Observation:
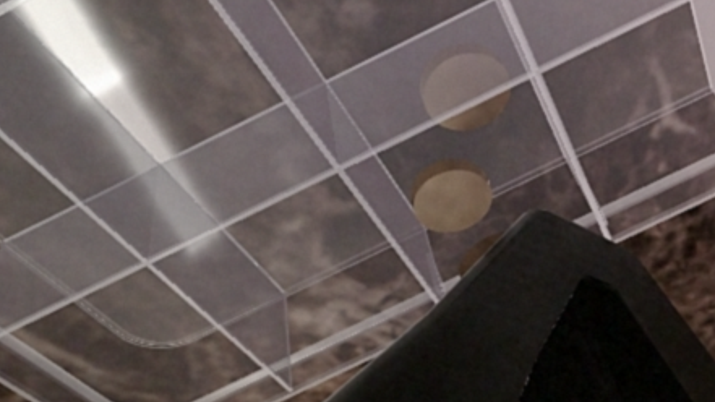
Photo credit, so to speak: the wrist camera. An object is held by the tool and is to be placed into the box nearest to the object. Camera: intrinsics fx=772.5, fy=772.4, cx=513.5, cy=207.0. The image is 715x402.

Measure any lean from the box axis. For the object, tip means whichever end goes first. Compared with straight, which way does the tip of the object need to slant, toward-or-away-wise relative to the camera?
Away from the camera
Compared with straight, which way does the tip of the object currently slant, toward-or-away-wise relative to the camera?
Toward the camera
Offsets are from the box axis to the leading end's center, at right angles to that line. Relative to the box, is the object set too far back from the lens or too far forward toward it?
Too far back from the lens, 6.0 mm.
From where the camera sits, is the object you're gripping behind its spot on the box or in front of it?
Behind
